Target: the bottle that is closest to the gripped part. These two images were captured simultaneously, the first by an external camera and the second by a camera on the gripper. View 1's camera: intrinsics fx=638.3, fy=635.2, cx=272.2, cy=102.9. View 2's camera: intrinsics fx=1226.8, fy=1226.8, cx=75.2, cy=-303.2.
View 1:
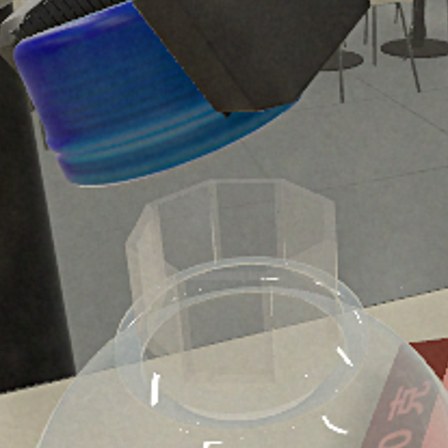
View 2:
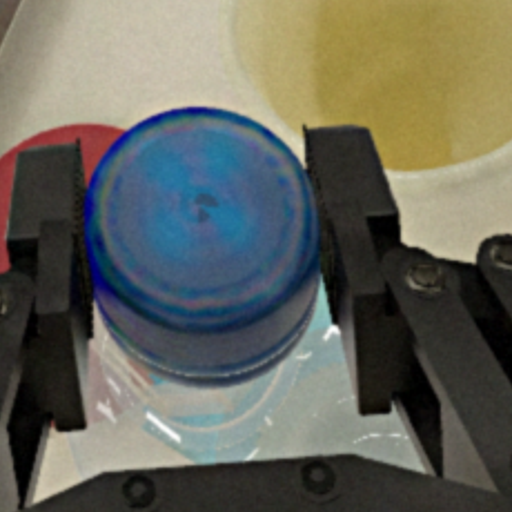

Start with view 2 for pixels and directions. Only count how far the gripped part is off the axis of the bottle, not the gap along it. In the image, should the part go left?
Yes
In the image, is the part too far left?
No
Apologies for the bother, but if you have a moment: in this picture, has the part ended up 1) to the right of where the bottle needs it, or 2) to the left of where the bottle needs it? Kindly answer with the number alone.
1
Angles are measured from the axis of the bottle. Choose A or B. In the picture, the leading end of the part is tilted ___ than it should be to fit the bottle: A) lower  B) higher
A
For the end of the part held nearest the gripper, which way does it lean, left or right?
right
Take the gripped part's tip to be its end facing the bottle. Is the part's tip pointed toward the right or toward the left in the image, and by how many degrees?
Toward the left, 14.2°
